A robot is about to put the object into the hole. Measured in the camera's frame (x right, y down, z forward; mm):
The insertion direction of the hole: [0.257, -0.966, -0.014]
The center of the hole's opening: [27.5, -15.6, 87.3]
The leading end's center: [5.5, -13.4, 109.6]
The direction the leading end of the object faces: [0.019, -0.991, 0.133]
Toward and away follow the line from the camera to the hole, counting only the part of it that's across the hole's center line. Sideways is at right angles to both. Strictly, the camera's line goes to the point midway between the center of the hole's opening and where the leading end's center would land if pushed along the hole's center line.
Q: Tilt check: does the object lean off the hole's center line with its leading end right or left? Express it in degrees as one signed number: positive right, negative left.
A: -15

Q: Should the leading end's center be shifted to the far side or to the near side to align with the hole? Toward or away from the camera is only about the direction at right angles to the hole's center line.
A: Near side

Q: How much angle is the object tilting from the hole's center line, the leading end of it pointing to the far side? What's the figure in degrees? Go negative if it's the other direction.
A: 7

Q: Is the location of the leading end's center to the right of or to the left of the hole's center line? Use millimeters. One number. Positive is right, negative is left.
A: -23
